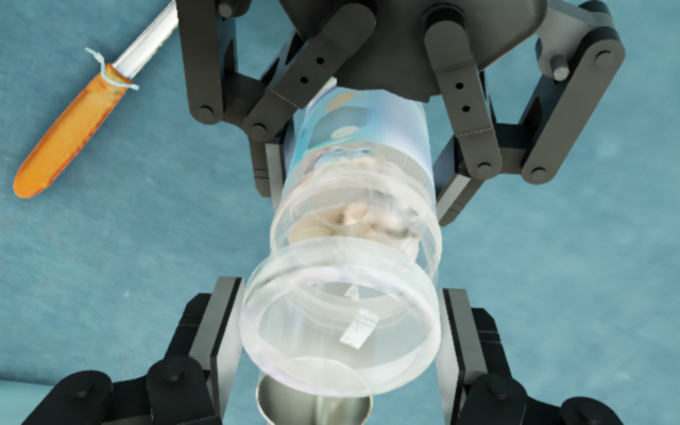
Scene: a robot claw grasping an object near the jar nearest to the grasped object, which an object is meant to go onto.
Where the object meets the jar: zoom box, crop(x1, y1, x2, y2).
crop(230, 125, 530, 425)
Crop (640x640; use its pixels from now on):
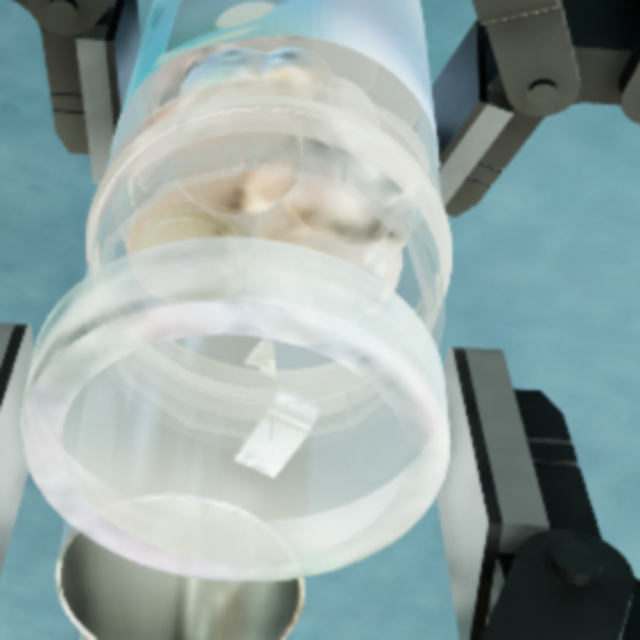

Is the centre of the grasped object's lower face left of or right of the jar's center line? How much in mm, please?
Left, 2 mm

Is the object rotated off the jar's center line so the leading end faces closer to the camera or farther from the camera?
Closer

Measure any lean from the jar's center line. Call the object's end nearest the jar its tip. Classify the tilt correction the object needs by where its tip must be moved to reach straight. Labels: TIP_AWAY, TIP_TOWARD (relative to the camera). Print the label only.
TIP_AWAY

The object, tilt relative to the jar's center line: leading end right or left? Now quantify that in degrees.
Left, 1 deg

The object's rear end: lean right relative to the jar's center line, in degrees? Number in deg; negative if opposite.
1

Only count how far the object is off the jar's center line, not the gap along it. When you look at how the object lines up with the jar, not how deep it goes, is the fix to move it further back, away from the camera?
No

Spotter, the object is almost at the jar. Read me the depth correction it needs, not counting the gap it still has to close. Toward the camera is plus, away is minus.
+3 mm

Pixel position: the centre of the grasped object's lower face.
(236, 392)

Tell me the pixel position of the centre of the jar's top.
(257, 313)

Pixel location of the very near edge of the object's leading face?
(249, 237)

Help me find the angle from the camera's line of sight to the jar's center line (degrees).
36 deg

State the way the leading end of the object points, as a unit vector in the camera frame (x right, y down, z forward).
[0.05, -0.63, 0.78]

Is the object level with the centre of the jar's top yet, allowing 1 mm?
No

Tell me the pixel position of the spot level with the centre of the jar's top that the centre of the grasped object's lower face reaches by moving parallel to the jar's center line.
(242, 328)

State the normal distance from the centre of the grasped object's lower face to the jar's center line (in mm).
4 mm
